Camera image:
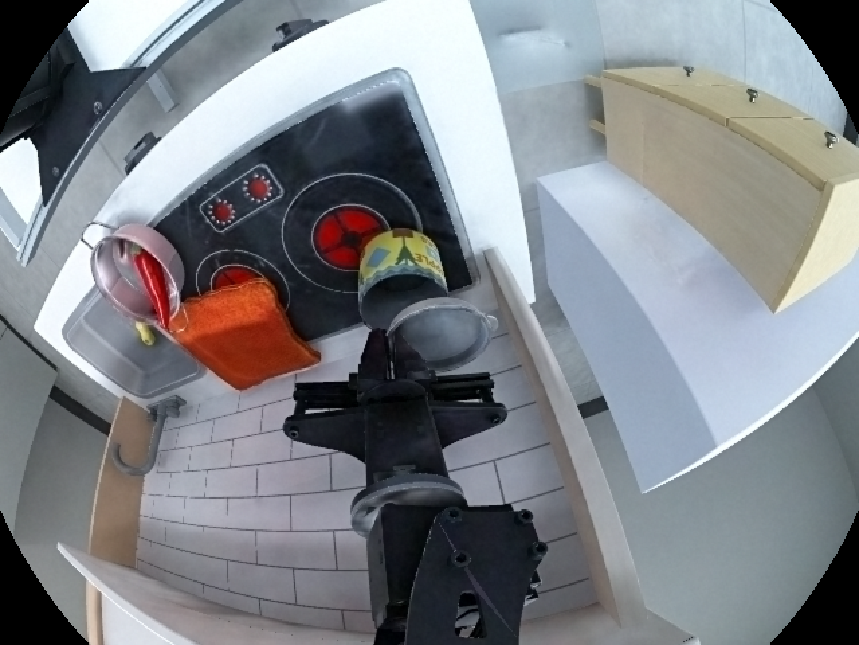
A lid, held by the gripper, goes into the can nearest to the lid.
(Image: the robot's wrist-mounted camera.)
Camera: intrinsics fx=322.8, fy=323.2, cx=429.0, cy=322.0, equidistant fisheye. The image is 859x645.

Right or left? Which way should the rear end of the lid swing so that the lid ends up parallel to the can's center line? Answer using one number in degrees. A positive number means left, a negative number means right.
0
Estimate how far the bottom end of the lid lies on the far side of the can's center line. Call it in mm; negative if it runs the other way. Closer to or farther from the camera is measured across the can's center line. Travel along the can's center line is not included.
-5.3
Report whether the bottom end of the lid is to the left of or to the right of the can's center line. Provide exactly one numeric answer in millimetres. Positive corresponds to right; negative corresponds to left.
17.9
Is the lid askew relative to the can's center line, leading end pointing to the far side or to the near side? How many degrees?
1° to the near side
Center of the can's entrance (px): [404, 308]
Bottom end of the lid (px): [436, 331]
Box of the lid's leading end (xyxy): [388, 297, 482, 358]
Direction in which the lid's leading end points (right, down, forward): [-0.13, -0.75, 0.65]
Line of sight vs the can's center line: 45°
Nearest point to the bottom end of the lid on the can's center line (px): [408, 341]
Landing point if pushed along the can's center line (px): [430, 298]
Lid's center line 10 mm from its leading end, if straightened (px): [438, 344]
